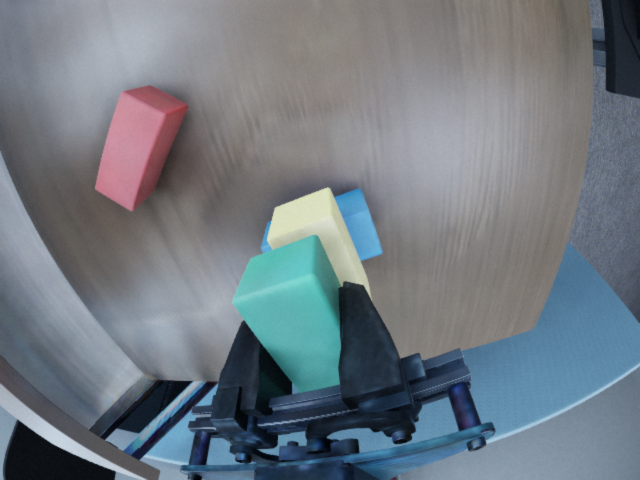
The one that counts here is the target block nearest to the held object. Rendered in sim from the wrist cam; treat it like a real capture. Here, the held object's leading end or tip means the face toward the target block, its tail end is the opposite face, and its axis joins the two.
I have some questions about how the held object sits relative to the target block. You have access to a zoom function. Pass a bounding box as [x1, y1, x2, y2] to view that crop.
[220, 210, 440, 430]
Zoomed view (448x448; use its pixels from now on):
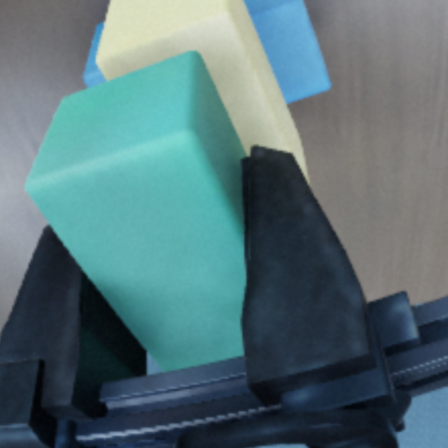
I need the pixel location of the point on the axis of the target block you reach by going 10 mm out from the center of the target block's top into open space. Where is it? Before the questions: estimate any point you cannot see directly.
[218, 179]
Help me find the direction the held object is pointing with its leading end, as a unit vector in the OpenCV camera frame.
[0.02, -0.44, 0.90]
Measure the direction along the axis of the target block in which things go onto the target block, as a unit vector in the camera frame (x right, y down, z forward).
[-0.01, -0.55, 0.84]
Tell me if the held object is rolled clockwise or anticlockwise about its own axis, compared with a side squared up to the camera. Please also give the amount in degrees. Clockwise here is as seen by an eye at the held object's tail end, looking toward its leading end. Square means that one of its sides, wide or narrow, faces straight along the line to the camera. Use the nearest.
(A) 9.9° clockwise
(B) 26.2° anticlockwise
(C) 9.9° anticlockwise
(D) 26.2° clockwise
B
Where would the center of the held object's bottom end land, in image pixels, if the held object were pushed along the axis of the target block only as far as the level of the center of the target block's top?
[188, 163]
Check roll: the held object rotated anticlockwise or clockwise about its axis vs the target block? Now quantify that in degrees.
0.4° anticlockwise
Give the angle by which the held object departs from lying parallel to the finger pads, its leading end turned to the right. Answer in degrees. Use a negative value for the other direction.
0.1
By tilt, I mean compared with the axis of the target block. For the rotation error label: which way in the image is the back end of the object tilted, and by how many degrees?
Left, 1.8°
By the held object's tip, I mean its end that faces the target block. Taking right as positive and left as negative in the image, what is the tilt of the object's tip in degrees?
1.8°
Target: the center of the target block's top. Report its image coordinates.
[217, 147]
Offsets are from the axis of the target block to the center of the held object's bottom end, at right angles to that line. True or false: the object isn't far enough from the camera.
False
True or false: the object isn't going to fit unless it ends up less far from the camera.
True
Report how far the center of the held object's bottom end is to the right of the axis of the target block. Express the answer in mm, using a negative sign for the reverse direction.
-6.4
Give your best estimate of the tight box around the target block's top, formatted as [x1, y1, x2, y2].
[90, 9, 318, 246]
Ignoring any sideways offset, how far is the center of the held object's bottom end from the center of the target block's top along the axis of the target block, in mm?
7.8 mm
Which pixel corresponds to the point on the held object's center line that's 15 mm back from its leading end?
[185, 235]
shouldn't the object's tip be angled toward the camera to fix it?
yes
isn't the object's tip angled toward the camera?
no
